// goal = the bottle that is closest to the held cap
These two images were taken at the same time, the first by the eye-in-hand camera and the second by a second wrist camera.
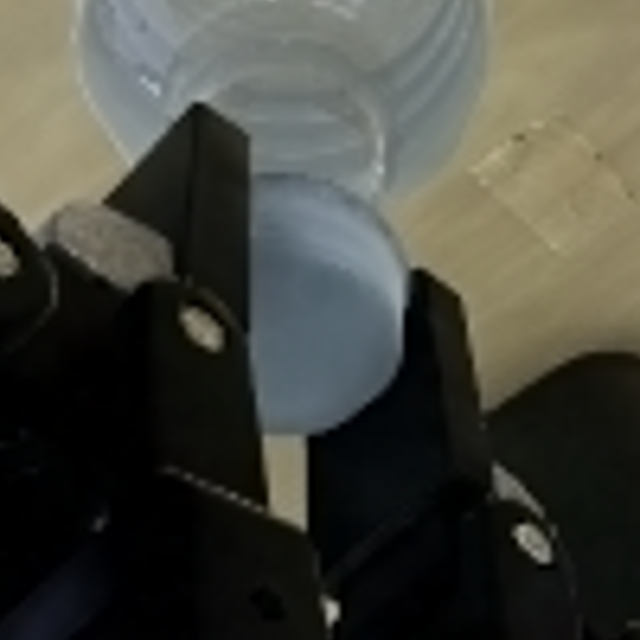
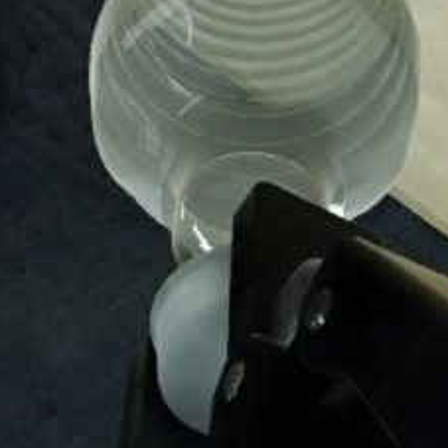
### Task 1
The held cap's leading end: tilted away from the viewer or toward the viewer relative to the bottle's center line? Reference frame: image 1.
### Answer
Toward
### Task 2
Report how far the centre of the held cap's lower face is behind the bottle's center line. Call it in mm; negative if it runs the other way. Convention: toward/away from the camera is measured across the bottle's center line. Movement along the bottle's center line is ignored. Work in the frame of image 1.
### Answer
0.3
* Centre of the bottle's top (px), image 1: [283, 164]
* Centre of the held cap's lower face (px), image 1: [281, 280]
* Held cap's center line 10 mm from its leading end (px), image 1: [277, 337]
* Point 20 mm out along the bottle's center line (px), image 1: [281, 249]
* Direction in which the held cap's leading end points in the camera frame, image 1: [-0.03, -0.65, 0.76]
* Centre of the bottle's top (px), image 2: [251, 216]
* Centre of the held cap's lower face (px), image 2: [251, 319]
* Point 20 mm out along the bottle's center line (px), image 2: [249, 294]
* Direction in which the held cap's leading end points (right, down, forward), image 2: [-0.07, -0.54, 0.84]
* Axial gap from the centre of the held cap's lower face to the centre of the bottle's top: 26.0 mm
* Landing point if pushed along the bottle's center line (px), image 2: [253, 216]
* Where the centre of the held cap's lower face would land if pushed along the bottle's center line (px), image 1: [283, 166]
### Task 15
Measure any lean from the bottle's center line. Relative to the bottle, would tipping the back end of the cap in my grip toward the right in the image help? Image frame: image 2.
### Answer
No
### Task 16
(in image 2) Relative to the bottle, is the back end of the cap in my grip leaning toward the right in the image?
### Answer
Yes
